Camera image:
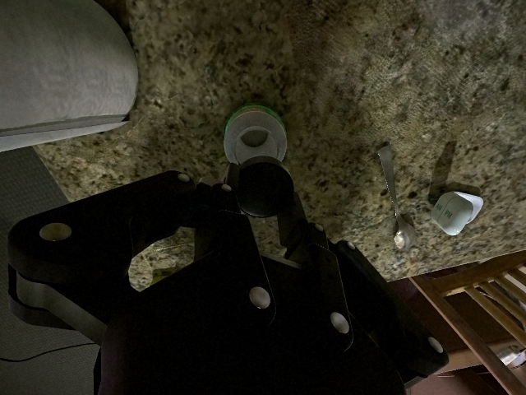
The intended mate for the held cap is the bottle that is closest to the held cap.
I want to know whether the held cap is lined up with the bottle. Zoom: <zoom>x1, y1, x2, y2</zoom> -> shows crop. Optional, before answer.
<zoom>200, 120, 340, 260</zoom>
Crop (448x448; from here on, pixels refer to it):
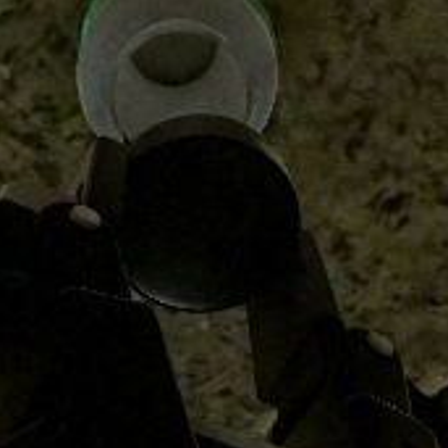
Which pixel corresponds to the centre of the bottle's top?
(181, 100)
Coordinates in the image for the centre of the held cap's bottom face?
(199, 201)
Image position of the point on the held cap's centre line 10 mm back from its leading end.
(201, 223)
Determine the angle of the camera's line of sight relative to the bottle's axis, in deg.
12
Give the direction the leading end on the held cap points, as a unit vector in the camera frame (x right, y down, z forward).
[-0.04, -0.50, 0.87]
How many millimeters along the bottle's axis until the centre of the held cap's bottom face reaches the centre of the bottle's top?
Hard to tell from nearly end-on: about 0 to 14 mm. A look from the side would help.
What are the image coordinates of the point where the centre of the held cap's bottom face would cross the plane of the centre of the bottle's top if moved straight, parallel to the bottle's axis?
(197, 185)
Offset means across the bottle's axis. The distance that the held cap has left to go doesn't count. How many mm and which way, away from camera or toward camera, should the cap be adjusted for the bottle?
19.8 mm toward the camera.
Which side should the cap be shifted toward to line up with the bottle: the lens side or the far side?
the lens side
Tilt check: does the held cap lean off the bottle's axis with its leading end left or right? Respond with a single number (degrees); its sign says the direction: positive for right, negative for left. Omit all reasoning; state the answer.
1
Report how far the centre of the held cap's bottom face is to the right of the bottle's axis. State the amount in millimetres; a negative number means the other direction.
0.9
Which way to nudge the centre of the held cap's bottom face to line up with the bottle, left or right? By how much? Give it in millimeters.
0.9 mm left
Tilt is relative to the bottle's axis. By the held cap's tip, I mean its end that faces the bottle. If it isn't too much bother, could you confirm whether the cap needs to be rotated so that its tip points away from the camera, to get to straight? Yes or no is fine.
Yes
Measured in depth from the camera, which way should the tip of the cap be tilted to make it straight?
Away from the camera
